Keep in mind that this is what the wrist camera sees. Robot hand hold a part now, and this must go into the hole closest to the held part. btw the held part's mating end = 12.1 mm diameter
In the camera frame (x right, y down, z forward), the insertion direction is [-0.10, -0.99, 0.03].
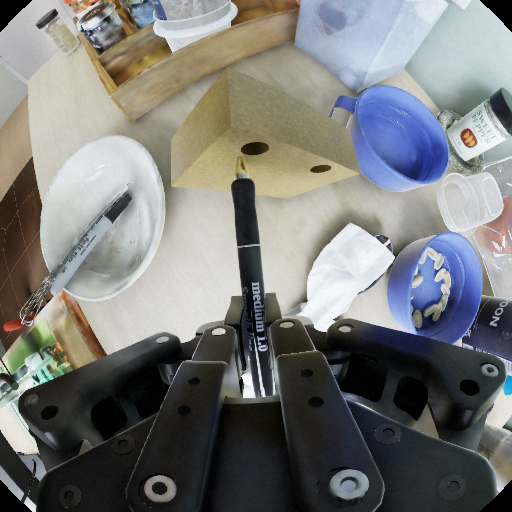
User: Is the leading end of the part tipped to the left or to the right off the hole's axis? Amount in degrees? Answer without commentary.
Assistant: 0.0°
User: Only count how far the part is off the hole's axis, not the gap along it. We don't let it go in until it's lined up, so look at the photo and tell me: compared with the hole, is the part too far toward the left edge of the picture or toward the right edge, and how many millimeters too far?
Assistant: Toward the left edge, 7.7 mm
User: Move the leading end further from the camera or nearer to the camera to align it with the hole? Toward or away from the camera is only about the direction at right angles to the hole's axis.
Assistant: nearer
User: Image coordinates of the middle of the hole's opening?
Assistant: (254, 148)
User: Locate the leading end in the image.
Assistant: (240, 156)
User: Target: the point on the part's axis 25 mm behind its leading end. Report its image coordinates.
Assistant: (244, 202)
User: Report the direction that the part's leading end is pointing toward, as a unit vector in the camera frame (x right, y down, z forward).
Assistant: [-0.10, -1.00, 0.01]
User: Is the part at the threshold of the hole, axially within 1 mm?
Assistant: yes
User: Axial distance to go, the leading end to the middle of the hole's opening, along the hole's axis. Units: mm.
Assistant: 0.2 mm
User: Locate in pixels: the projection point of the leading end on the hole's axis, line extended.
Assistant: (255, 149)
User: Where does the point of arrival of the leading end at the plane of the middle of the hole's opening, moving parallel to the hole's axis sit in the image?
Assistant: (240, 156)
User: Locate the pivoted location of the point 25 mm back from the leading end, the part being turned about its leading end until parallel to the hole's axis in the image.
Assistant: (244, 202)
